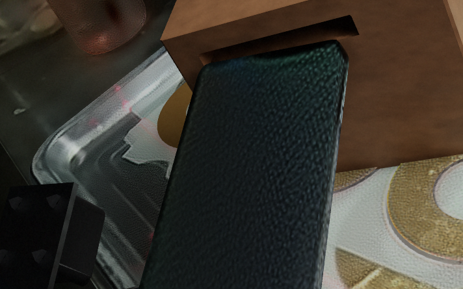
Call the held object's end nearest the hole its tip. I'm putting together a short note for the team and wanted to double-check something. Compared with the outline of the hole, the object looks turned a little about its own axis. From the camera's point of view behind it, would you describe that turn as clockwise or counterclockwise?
Counterclockwise

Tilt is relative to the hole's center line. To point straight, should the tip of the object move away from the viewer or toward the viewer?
away

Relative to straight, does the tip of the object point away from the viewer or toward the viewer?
toward
